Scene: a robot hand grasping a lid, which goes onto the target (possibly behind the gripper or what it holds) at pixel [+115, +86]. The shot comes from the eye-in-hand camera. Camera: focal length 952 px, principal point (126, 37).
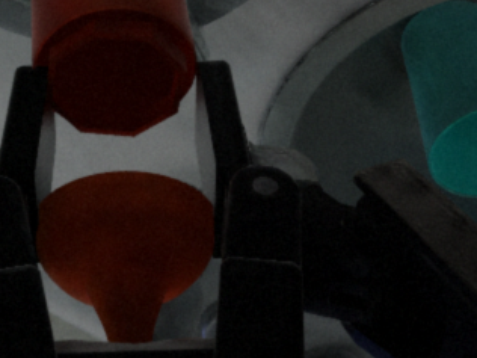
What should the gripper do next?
Swing the lid's rear end 5° to the near side, pivoting on its leading end. Move the lid 11.1 mm to the near side. Then slide it straight on.

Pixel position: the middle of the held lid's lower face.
(124, 226)

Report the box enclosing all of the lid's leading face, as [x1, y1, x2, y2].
[31, 168, 218, 277]

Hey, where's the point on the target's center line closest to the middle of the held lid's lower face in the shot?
(115, 186)

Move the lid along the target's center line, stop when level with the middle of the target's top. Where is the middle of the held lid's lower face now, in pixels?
(123, 125)

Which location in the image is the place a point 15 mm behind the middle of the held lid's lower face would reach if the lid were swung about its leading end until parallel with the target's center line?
(125, 293)
